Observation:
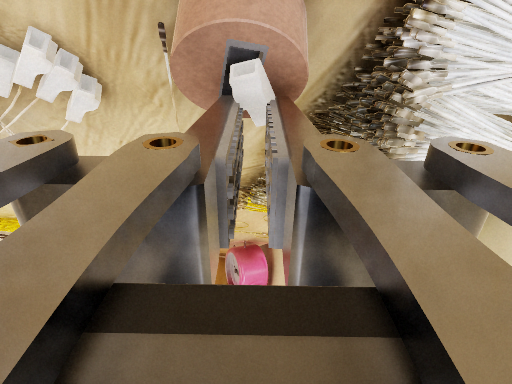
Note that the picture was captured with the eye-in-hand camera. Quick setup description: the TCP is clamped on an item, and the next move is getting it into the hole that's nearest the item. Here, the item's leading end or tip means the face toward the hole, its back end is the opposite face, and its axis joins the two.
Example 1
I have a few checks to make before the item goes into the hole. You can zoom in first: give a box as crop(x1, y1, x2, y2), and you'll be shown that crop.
crop(180, 20, 310, 150)
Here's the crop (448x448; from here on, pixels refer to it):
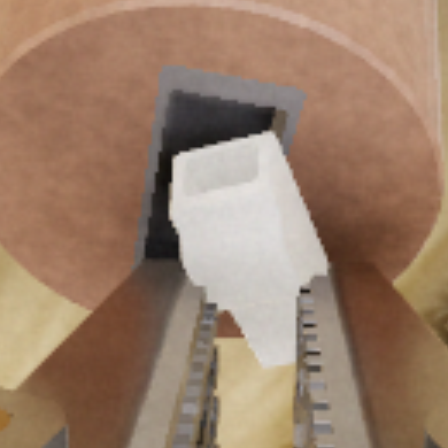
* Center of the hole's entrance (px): [206, 206]
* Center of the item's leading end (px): [267, 235]
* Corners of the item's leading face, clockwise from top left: [171, 152], [274, 127], [347, 304], [263, 319]
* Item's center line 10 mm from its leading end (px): [266, 318]
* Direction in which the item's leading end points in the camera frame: [0.02, -0.93, 0.35]

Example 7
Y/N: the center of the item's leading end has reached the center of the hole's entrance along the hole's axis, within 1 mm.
Yes
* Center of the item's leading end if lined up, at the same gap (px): [205, 211]
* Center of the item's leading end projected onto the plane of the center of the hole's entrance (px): [268, 231]

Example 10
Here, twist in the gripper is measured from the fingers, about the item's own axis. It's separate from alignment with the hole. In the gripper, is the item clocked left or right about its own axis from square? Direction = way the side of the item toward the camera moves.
Left

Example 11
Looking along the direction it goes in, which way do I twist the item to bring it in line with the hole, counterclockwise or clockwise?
Twist it 30° clockwise.

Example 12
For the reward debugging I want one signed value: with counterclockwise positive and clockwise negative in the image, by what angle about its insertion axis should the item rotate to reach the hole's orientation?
-30°

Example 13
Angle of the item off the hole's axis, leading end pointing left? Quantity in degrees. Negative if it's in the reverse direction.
1

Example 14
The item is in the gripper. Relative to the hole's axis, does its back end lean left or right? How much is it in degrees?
Right, 1 degree

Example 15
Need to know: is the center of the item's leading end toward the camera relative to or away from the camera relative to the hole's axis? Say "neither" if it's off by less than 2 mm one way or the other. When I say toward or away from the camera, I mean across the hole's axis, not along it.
Away

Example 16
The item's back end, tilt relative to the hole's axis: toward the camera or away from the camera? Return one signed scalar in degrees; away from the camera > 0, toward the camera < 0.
-1

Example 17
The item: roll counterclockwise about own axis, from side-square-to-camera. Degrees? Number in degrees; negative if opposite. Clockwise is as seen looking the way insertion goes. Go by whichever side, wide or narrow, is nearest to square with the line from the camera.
19
